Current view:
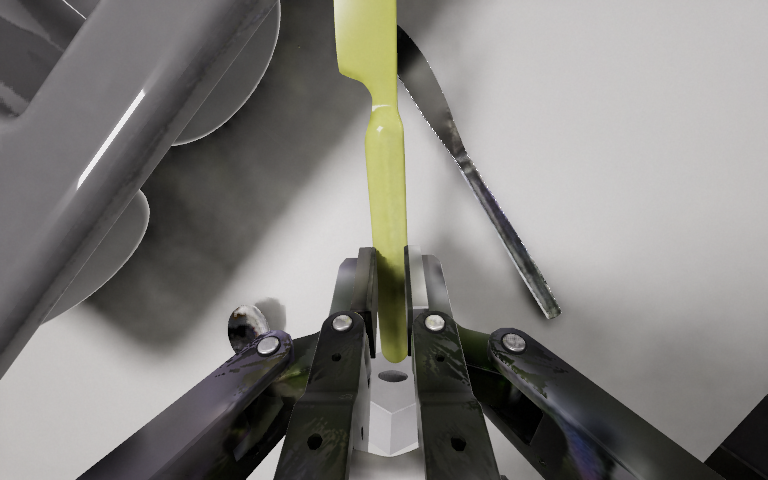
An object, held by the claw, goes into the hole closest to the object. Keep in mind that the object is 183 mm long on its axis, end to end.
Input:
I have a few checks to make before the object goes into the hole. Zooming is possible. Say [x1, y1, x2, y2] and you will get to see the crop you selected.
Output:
[270, 220, 500, 450]
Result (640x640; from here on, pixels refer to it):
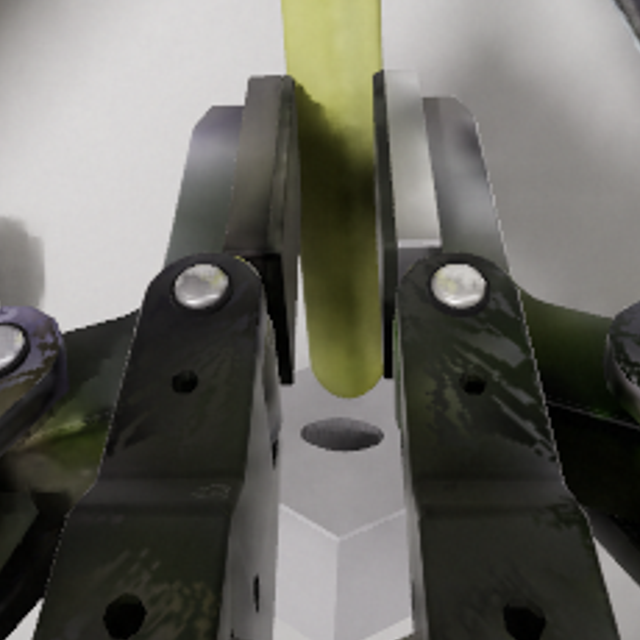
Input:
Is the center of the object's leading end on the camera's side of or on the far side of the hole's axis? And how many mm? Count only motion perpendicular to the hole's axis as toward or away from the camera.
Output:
9.3 mm to the camera's side
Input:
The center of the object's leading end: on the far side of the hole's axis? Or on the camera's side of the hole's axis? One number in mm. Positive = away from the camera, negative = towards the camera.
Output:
-9.3
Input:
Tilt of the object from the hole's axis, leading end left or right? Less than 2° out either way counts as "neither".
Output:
Right
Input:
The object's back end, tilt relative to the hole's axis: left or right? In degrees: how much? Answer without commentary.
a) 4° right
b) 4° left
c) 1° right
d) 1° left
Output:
b
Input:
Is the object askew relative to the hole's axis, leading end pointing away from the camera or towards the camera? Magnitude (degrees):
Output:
3° away
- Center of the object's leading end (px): (349,384)
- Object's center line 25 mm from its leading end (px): (343,263)
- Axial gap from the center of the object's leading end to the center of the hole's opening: 20.1 mm
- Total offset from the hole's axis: 9.4 mm
